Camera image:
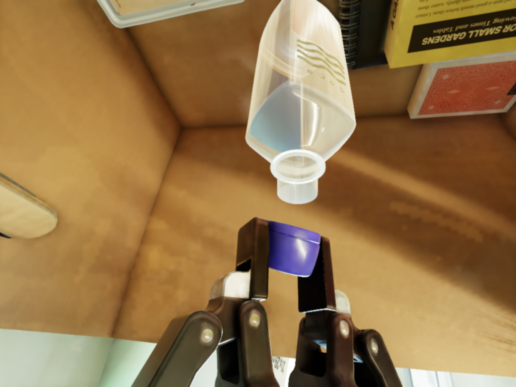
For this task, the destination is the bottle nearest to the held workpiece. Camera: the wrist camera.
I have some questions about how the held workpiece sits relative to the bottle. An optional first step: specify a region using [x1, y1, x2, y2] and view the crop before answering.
[190, 140, 340, 290]
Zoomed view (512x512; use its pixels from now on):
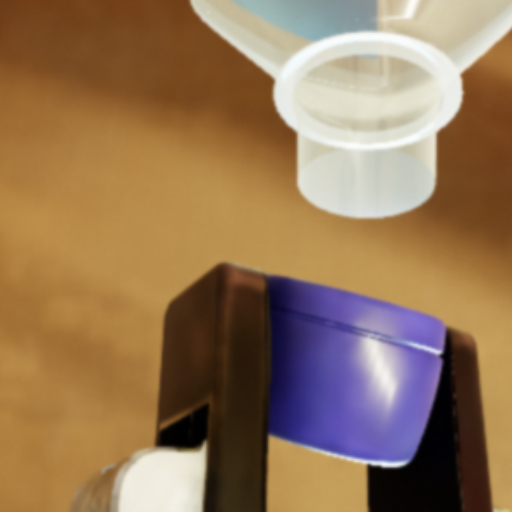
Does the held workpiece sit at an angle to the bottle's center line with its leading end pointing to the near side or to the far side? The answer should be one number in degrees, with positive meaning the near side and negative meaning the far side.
20
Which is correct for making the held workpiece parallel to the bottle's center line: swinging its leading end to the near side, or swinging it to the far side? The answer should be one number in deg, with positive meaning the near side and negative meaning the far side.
-20
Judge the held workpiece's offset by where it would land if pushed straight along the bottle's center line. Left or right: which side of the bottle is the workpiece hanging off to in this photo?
left
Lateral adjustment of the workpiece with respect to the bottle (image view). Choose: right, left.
Right
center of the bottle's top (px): (365, 185)
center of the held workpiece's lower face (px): (350, 297)
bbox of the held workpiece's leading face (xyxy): [256, 272, 447, 323]
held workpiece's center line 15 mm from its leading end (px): (326, 393)
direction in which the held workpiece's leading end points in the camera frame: [0.26, -0.95, 0.15]
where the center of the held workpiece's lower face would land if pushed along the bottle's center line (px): (352, 184)
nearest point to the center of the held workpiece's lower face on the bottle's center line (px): (364, 298)
